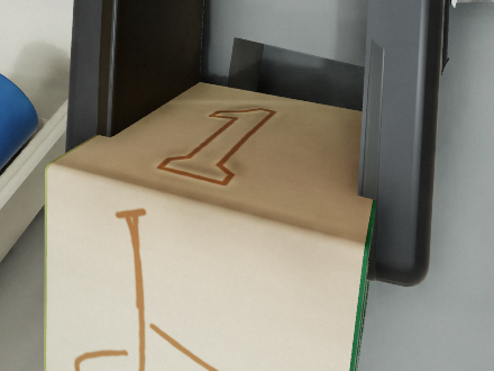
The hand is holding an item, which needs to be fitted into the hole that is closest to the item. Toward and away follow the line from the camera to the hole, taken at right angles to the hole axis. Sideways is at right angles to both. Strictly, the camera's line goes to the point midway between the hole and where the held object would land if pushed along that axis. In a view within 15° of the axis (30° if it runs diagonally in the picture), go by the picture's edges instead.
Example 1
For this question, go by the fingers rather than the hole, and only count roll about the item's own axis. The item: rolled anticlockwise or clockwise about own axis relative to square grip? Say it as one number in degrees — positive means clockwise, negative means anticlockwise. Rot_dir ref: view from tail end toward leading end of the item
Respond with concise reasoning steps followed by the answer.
Across its leading end, its midline runs from [184, 170] to [377, 216]
Square in the fingers, that would run from [184, 175] to [378, 211]
So it's rolled about 3° clockwise
So: 3
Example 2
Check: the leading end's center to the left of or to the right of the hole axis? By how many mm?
left, 2.0 mm
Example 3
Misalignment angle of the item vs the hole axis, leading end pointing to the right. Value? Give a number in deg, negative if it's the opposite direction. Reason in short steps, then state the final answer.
Leading end at [275, 192]
20 mm back along its center line: [223, 283]
If it were straight, that would be at [222, 280]
The difference has a component of 1.3 px to the right
At about 9.48 px/mm, that's 1.3 / 9.48 = 0.1 mm
Its tail end leans asin(0.1 / 20) = 0° that way
So: 0
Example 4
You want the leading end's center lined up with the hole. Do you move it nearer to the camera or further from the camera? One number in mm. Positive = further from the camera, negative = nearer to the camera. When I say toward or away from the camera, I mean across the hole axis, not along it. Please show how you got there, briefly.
Leading end at [275, 192], hole at [311, 154]
Gap along the axis ≈ 5.3 mm
Pushed straight in, it lands at [284, 176]
Its miss has a component of 33.0 px further from the camera
Scale that way ≈ 5.81 px/mm
Offset = 33.0 / 5.81 = 5.7 mm
So: -5.7
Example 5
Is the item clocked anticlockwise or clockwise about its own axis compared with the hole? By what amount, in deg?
anticlockwise, 4°
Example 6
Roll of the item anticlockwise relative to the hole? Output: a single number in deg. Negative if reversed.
4
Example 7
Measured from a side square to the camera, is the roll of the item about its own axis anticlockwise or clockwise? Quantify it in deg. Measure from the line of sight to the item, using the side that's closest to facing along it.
anticlockwise, 23°
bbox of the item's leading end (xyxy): [179, 78, 390, 311]
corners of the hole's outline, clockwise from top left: [234, 36], [436, 83], [393, 277], [208, 213]
